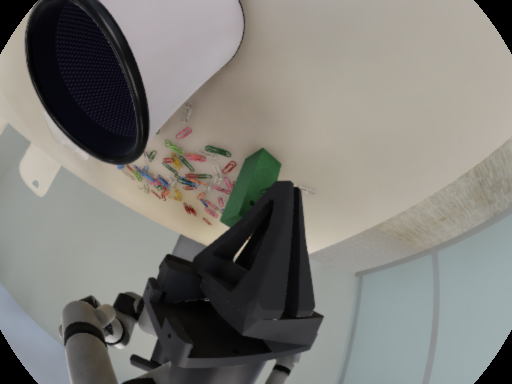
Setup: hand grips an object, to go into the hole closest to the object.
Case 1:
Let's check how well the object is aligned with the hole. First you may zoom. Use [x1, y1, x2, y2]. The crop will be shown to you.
[210, 160, 310, 260]
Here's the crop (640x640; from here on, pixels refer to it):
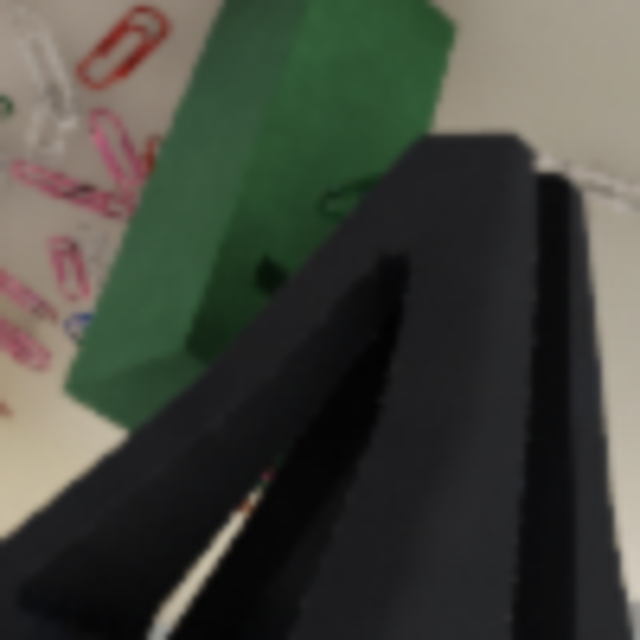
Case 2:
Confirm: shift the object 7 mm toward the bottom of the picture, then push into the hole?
Not yet. Swing the object's tail end 4° toward the top of the picture and 2° toward the viewer, pivoting on its leading end. Roll it 7° clockwise, as seen from its tail end. Then make that move, and guide it straight in.
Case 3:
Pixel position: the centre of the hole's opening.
(290, 291)
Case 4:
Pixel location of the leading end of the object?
(326, 214)
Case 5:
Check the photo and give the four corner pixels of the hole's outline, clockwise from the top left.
(262, 253), (327, 299), (317, 329), (251, 283)
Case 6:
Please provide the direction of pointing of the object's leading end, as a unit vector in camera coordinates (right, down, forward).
[-0.70, 0.22, 0.68]
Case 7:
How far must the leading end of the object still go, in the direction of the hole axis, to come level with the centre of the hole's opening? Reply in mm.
11 mm
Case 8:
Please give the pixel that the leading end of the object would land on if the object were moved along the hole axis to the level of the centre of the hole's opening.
(267, 239)
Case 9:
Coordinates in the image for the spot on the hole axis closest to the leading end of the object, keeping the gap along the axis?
(350, 269)
